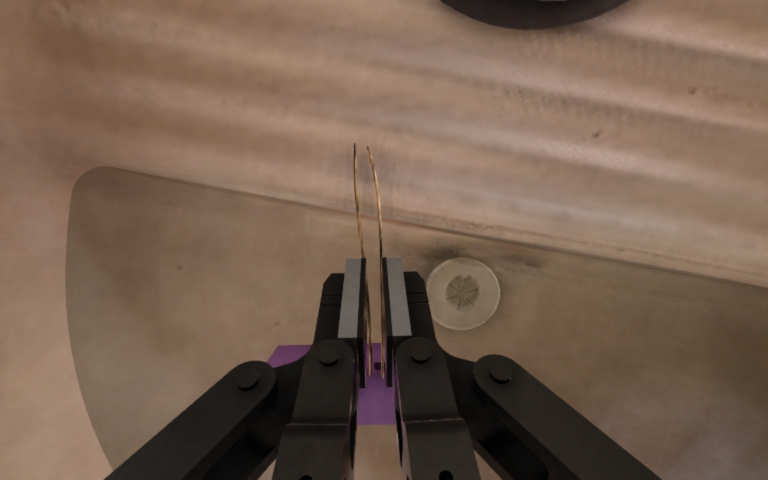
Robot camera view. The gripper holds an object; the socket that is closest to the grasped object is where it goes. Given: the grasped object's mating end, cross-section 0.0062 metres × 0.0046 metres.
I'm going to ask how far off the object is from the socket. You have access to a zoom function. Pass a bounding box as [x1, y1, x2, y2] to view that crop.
[320, 280, 470, 430]
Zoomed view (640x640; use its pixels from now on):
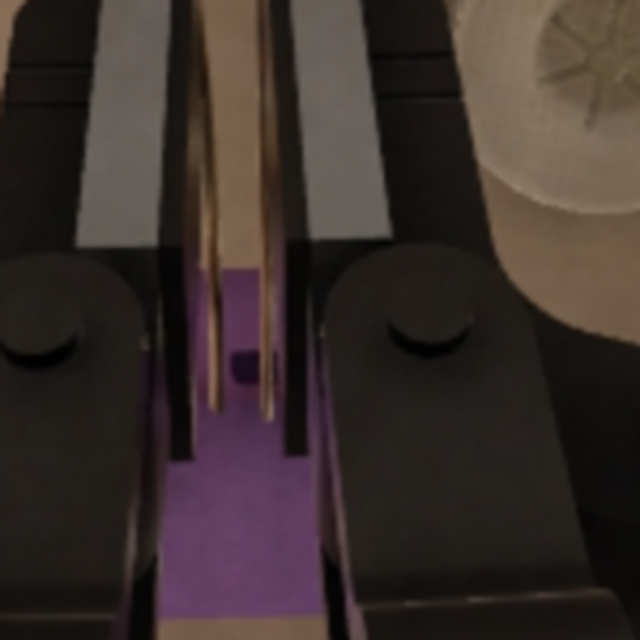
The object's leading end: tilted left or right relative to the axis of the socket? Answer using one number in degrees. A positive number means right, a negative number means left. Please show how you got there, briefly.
Leading end at [242, 411]
30 mm back along its center line: [224, 76]
If it were straight, that would be at [229, 78]
The difference has a component of 5.5 px left
At about 11.85 px/mm, that's 5.5 / 11.85 = 0.5 mm
Its tail end leans asin(0.5 / 30) = 1° that way, so its leading end points right
Answer: 1
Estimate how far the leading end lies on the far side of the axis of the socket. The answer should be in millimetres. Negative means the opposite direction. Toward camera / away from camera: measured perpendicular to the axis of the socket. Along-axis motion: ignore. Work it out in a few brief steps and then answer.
Leading end at [242, 411], socket at [272, 367]
Gap along the axis ≈ 0.9 mm
Pushed straight in, it lands at [242, 420]
Its miss has a component of 52.4 px to the near side
Scale that way ≈ 5.41 px/mm
Offset = 52.4 / 5.41 = 9.7 mm
Answer: -9.7
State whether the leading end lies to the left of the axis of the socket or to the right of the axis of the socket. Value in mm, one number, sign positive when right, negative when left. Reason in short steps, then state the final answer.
Leading end at [242, 411], socket at [272, 367]
Gap along the axis ≈ 0.9 mm
Pushed straight in, it lands at [242, 420]
Its miss has a component of 31.4 px left
Scale that way ≈ 11.12 px/mm
Offset = 31.4 / 11.12 = 2.8 mm
Answer: -2.8
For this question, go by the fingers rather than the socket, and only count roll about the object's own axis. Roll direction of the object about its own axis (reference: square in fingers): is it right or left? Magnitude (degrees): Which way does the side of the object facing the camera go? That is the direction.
Unclear from this view: probably between 19° left and 10° right. A closer look or another angle would help.
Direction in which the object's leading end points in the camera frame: [0.05, 0.99, 0.13]
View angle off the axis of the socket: 63°
